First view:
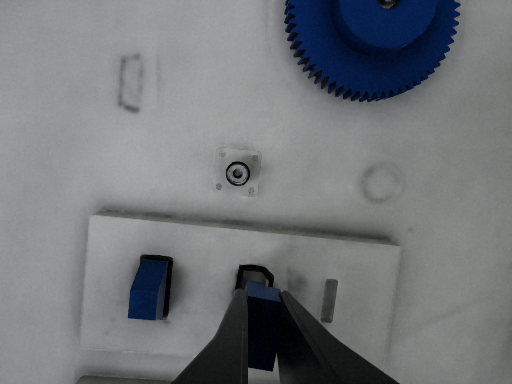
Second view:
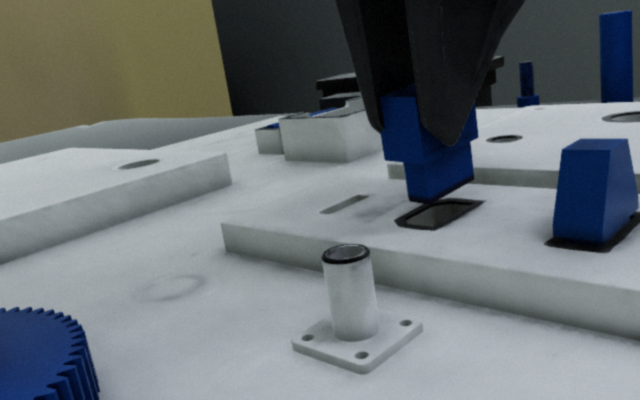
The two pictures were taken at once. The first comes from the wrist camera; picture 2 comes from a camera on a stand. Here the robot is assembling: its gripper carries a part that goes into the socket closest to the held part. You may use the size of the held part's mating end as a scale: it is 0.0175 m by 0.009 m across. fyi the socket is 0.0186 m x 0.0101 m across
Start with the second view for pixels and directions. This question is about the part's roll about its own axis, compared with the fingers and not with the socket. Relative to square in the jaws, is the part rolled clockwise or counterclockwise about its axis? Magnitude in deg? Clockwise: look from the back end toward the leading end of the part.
clockwise, 8°
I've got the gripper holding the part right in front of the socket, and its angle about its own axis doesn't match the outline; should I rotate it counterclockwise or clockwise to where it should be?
Rotate it 5° counterclockwise.
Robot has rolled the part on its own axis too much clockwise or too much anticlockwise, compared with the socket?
clockwise
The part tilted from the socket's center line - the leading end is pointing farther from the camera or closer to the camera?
farther
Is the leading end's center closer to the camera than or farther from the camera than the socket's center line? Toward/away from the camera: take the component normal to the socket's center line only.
farther
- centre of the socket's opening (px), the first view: (254, 295)
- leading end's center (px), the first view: (255, 306)
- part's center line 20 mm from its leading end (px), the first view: (259, 327)
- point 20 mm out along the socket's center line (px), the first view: (258, 318)
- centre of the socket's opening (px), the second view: (436, 212)
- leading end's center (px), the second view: (437, 189)
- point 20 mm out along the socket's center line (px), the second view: (427, 129)
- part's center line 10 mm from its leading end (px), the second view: (432, 149)
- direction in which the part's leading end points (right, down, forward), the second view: [0.18, 0.93, 0.32]
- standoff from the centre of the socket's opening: 5 mm
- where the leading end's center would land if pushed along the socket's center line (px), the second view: (439, 210)
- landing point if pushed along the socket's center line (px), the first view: (254, 300)
